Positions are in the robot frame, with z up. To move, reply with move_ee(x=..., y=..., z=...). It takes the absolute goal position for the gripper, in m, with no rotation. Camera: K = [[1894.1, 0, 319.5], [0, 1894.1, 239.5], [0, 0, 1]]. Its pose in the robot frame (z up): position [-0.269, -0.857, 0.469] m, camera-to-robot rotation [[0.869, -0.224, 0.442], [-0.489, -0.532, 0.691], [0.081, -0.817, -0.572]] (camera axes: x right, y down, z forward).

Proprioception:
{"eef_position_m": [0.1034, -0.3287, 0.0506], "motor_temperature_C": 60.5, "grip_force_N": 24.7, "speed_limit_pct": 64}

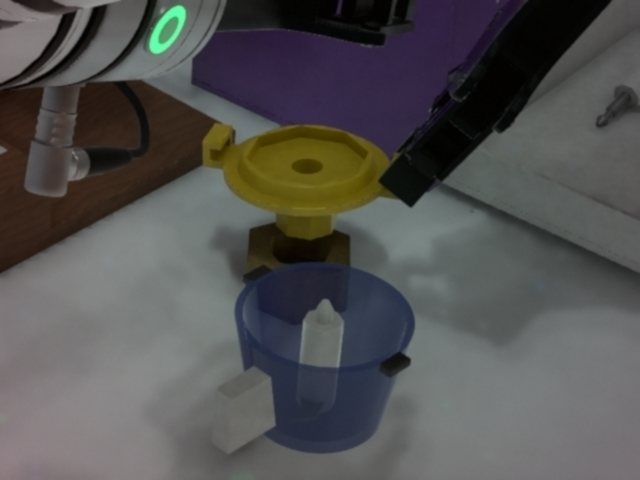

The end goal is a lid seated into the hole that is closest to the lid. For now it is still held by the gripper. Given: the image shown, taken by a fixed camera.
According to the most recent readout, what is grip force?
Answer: 24.7 N
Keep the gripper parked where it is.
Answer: move_ee(x=0.1034, y=-0.3287, z=0.0506)
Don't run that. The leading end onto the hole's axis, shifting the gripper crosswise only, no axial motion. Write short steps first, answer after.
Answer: Now at [0.1034, -0.3287, 0.0506]
Move by [-0.0090, -0.0106, 0.0000]
x: 0.1034 - 0.0090 = 0.0944
y: -0.3287 - 0.0106 = -0.3393
z: 0.0506 + 0.0000 = 0.0506
Answer: move_ee(x=0.0944, y=-0.3393, z=0.0506)
